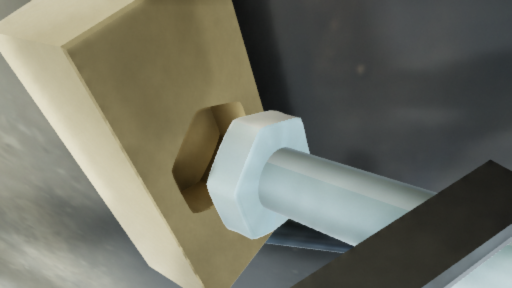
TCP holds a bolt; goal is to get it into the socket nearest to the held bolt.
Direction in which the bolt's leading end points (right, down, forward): [-0.76, -0.24, 0.60]
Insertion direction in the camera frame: [-0.78, -0.24, 0.58]

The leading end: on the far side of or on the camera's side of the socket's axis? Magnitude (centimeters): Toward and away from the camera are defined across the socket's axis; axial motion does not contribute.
Camera's side, 1.57 cm
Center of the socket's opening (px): [217, 156]
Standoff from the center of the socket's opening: 2.42 cm
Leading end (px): [245, 166]
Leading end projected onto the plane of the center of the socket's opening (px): [187, 145]

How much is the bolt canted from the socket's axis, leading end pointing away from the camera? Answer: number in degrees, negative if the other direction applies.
1
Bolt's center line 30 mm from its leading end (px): [336, 199]
